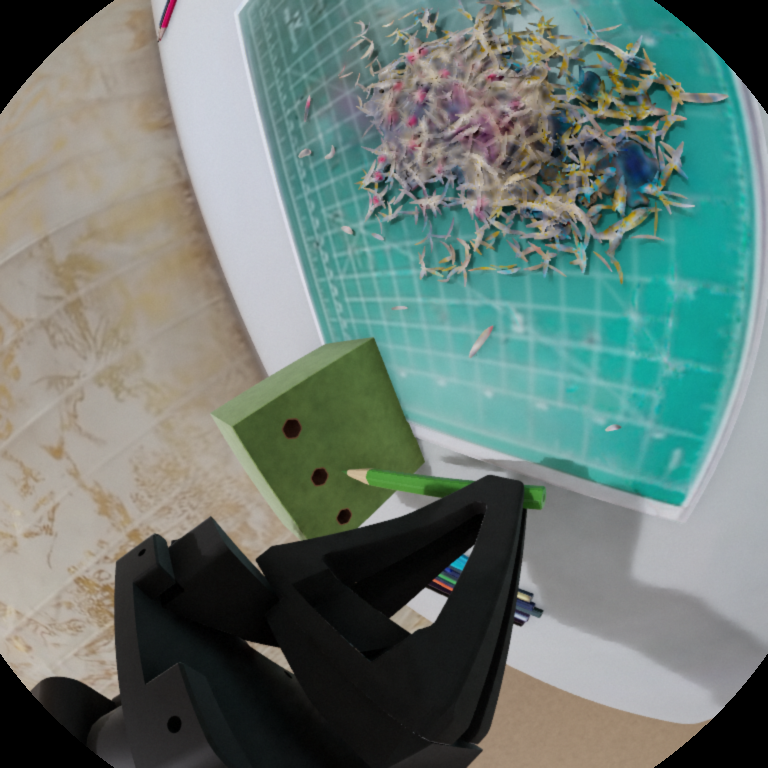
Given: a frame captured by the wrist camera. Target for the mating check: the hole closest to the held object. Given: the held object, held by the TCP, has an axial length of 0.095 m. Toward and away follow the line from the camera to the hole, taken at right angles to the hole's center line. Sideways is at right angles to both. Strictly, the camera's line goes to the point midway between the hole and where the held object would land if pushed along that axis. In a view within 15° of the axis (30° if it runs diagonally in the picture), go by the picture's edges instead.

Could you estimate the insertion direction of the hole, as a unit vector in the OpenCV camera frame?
[-0.66, -0.03, 0.75]
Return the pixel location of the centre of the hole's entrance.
(319, 476)
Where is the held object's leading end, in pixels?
(341, 471)
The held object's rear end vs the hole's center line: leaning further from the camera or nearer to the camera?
further
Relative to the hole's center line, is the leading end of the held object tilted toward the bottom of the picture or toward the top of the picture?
down
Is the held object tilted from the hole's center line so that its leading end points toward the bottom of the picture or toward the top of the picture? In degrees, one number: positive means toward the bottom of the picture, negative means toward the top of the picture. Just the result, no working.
+9
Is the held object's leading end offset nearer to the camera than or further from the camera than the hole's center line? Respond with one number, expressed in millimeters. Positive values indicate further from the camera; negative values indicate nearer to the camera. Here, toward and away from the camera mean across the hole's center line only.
+5
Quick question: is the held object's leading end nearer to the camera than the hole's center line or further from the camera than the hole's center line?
further
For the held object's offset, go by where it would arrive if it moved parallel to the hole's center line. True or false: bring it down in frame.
True
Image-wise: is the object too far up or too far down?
Too far up
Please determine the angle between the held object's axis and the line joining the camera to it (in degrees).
42°
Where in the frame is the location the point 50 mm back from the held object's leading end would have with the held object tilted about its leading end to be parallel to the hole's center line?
(417, 501)
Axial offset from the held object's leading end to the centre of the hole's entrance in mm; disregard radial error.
8 mm
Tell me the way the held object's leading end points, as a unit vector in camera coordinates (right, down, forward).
[-0.75, 0.06, 0.65]
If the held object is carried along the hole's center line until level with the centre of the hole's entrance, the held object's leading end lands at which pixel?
(333, 467)
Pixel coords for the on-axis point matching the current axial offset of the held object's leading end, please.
(328, 481)
